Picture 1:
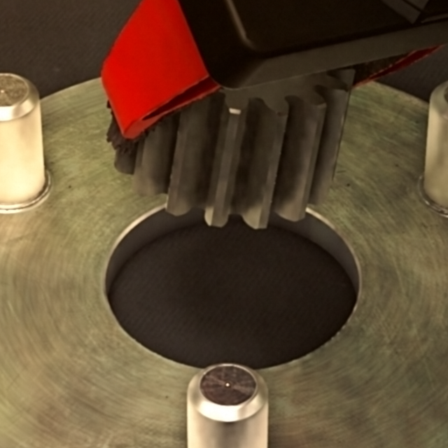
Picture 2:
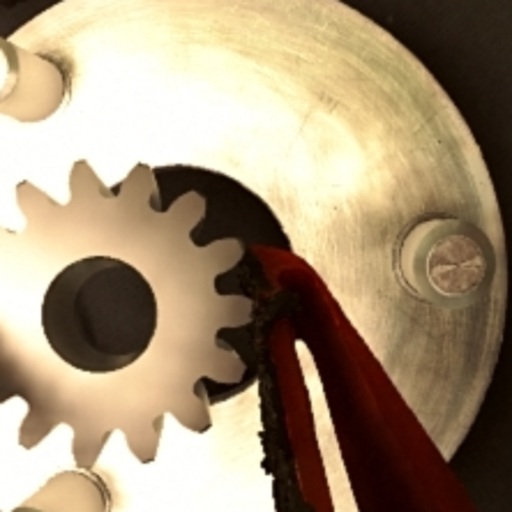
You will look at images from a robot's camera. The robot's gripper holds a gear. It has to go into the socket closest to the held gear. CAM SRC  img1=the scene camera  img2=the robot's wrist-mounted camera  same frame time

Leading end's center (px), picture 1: (222, 168)
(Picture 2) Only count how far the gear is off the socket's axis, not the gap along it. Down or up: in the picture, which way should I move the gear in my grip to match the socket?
up
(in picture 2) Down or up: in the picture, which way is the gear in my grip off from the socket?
down
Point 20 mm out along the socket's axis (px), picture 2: (150, 298)
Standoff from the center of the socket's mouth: 31.1 mm
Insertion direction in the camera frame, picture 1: [-0.01, 0.71, 0.70]
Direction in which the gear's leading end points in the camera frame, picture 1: [-0.15, 0.81, 0.57]
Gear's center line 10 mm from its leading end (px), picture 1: (230, 123)
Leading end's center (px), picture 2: (118, 310)
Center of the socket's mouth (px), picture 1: (232, 278)
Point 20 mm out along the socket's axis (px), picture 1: (232, 203)
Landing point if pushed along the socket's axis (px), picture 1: (222, 285)
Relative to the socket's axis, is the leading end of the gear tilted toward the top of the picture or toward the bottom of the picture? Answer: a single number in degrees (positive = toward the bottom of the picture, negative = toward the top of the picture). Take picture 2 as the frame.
5.5
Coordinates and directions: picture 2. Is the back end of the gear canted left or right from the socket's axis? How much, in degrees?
Right, 11.4 deg
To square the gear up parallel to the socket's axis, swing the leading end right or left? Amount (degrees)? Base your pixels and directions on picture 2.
Right, 11.4 deg
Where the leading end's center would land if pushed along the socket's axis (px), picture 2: (162, 293)
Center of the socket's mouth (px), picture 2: (175, 288)
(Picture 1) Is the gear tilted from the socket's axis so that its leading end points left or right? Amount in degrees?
Left, 8.3 deg
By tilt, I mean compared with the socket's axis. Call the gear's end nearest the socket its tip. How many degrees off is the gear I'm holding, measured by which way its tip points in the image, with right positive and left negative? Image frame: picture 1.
-8.3°
